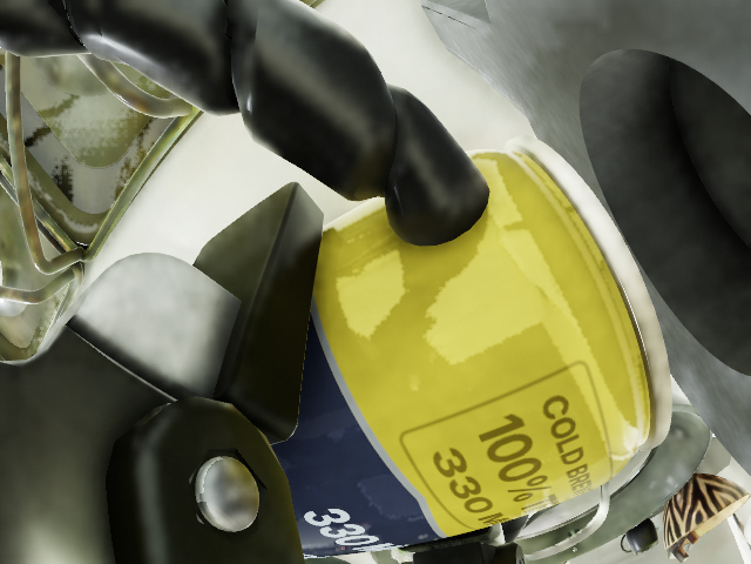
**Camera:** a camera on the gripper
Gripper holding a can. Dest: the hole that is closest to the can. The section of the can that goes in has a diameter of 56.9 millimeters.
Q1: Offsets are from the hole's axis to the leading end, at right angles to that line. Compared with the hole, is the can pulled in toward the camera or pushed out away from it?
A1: Pushed out
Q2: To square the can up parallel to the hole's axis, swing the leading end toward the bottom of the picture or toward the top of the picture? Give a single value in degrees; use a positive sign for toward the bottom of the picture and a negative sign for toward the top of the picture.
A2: -5
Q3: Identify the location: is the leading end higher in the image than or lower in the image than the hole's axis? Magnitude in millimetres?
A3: 0 mm
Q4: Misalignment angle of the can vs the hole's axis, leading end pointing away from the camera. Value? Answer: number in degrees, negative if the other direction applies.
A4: +1
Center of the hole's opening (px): (681, 223)
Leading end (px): (588, 290)
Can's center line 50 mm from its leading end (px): (329, 402)
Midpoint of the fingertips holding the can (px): (365, 324)
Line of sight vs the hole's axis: 62°
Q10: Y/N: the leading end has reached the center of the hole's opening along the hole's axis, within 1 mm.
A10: No
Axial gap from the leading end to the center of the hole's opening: 21 mm
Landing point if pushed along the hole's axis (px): (680, 227)
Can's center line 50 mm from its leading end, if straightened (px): (340, 423)
